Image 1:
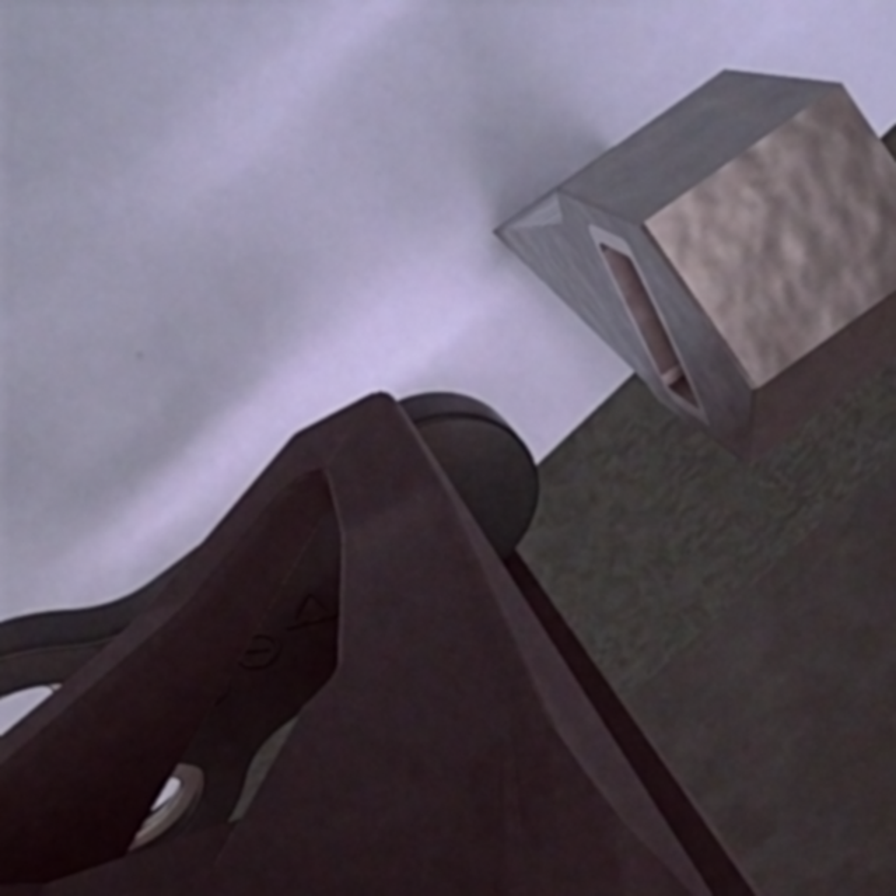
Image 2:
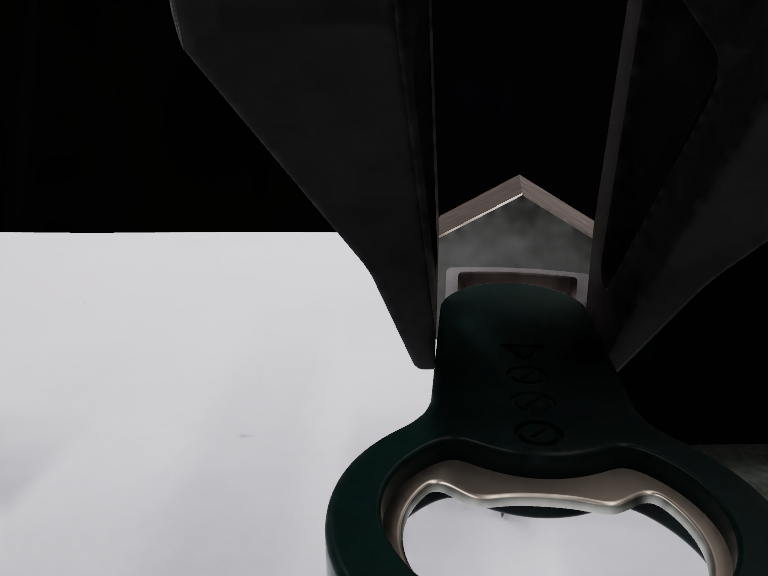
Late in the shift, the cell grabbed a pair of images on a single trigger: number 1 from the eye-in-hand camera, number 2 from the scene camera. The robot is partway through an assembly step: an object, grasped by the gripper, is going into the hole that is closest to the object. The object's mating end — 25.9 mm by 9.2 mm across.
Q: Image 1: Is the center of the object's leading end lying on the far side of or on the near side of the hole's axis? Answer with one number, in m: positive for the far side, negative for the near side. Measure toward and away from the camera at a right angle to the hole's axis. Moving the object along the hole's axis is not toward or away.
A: -0.0056

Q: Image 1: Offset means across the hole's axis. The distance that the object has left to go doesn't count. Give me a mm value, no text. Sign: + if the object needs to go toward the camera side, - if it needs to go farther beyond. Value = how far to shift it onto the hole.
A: -5.6

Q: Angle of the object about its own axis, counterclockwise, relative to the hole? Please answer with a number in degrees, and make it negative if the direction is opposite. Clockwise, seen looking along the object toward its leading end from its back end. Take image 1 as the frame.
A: 1

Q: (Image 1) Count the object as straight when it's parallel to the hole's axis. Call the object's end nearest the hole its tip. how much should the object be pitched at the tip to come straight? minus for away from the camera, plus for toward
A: -3°

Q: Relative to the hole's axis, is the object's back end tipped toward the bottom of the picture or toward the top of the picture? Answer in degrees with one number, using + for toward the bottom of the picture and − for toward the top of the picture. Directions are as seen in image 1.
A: 1
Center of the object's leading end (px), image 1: [516, 433]
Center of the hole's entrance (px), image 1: [650, 328]
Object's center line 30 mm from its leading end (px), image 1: [329, 570]
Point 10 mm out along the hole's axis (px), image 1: [590, 370]
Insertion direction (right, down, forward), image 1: [0.82, -0.58, 0.02]
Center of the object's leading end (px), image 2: [508, 303]
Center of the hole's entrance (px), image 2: [516, 293]
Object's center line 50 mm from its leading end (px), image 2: [528, 433]
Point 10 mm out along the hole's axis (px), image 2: [517, 307]
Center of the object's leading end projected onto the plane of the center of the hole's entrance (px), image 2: [507, 270]
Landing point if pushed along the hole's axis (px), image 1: [665, 327]
